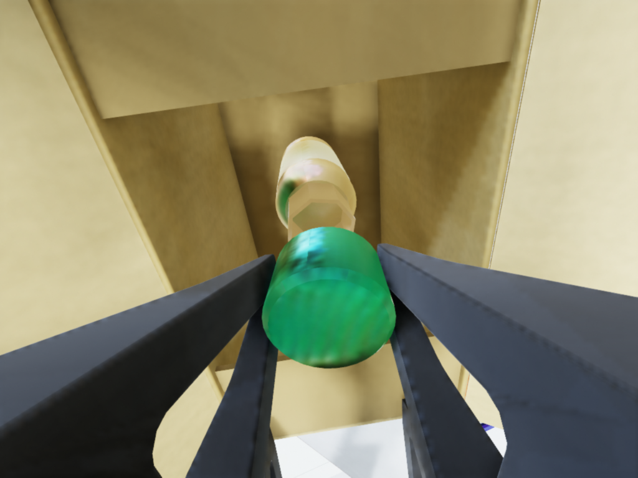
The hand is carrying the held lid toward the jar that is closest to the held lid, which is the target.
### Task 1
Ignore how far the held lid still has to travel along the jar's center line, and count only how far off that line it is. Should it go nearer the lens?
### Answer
Yes
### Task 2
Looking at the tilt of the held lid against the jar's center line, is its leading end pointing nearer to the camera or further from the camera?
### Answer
further
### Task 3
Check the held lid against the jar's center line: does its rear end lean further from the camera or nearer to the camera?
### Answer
nearer
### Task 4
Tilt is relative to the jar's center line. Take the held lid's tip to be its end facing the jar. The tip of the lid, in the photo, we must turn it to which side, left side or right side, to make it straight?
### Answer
left
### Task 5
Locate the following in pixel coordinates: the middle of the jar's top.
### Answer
(321, 230)
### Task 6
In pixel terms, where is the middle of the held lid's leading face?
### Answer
(328, 273)
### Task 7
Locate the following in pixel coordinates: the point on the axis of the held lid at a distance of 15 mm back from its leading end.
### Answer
(329, 305)
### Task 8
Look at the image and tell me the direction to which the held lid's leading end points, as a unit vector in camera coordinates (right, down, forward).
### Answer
[0.01, -0.45, 0.89]
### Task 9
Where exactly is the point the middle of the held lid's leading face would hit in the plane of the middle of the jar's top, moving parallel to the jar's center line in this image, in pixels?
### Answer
(320, 234)
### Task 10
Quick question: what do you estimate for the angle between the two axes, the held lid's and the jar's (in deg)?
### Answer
5.6 deg
